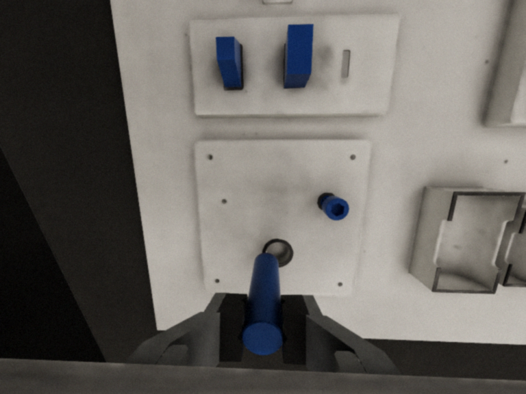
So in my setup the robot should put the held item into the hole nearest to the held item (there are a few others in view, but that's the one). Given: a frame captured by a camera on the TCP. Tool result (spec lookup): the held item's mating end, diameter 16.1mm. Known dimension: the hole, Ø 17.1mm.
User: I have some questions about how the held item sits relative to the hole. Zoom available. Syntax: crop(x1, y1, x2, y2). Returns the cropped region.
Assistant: crop(190, 220, 330, 360)
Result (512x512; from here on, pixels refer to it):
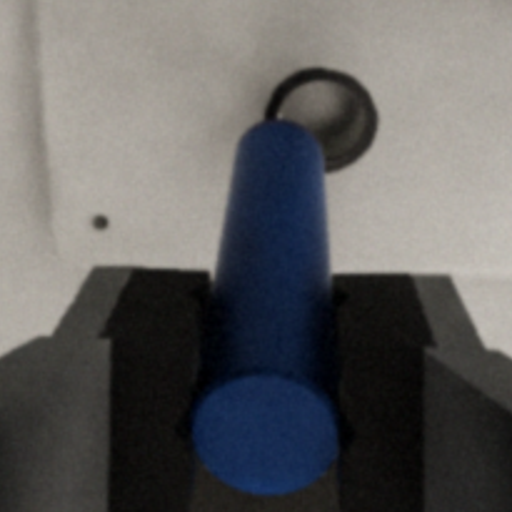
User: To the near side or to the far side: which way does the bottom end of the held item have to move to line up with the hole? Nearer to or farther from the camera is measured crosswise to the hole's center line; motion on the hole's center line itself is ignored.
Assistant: Near side
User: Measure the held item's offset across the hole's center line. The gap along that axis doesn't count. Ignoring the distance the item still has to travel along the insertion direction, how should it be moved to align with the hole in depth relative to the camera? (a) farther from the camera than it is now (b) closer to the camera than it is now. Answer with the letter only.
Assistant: b
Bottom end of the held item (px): (279, 158)
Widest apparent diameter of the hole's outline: 88 px
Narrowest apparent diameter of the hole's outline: 81 px
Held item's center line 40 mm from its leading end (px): (269, 349)
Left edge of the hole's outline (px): (277, 122)
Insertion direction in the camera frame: [0.04, -0.20, 0.98]
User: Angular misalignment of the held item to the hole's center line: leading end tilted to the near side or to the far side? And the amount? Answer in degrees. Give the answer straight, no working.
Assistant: 0 degrees
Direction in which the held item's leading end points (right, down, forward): [0.05, -0.19, 0.98]
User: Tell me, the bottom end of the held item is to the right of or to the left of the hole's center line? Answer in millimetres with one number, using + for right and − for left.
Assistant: -8.0
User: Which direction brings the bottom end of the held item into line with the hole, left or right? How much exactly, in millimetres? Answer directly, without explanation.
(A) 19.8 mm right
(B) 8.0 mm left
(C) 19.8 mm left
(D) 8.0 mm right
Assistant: D
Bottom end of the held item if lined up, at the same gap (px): (323, 150)
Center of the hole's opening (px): (321, 121)
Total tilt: 0 degrees
